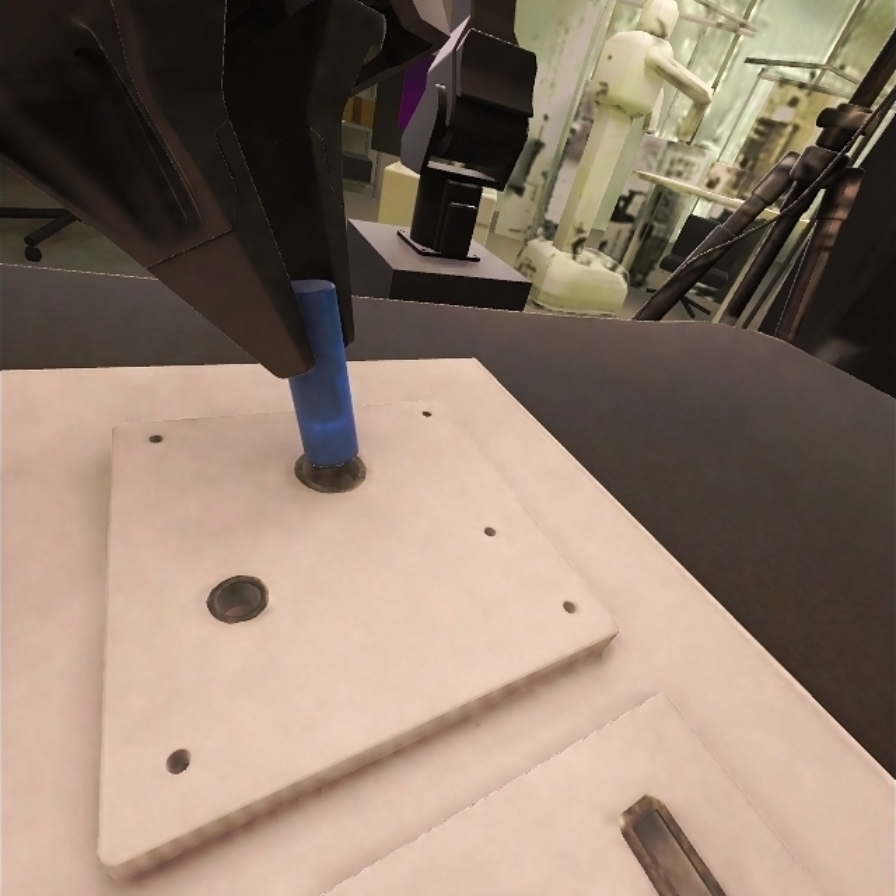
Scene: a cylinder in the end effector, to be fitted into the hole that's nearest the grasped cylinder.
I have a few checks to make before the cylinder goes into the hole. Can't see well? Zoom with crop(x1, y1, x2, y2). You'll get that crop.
crop(210, 270, 540, 600)
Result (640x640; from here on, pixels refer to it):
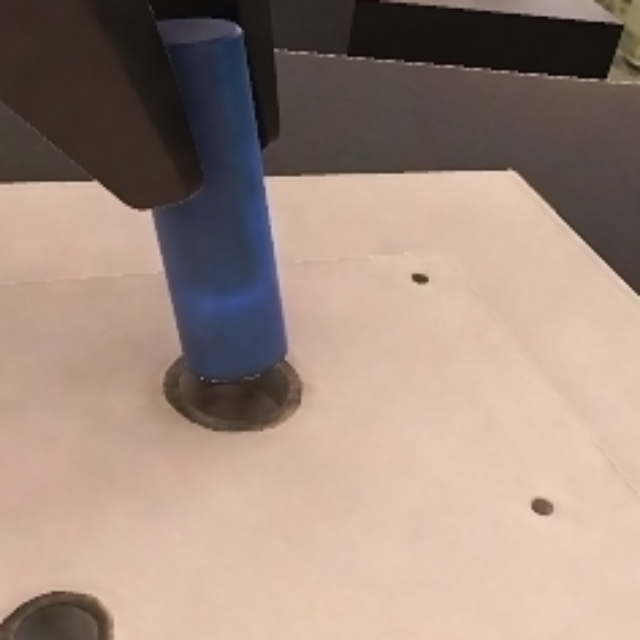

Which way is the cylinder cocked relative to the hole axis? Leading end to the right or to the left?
right

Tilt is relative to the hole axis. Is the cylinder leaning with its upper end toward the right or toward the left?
Its upper end is leaning toward the left.

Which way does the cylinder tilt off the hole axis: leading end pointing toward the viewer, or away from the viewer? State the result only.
toward

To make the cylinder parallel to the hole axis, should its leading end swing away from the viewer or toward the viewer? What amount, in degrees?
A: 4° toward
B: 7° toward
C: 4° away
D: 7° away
D

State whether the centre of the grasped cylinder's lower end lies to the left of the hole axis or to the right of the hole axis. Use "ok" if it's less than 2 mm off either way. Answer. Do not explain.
ok

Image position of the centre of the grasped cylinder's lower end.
(237, 355)

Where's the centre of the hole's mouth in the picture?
(235, 384)

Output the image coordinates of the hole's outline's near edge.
(231, 421)

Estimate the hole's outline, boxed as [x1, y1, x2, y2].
[180, 351, 289, 421]

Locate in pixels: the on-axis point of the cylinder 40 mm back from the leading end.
(190, 100)

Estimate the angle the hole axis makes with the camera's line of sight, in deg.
49°

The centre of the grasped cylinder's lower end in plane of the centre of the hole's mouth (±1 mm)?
no

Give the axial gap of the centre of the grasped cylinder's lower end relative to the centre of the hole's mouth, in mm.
6 mm

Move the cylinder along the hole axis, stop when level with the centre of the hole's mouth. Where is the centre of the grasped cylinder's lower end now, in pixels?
(234, 384)

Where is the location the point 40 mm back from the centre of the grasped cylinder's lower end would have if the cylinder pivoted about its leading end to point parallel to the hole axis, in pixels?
(262, 118)

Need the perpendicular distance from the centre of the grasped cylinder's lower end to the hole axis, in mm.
0 mm
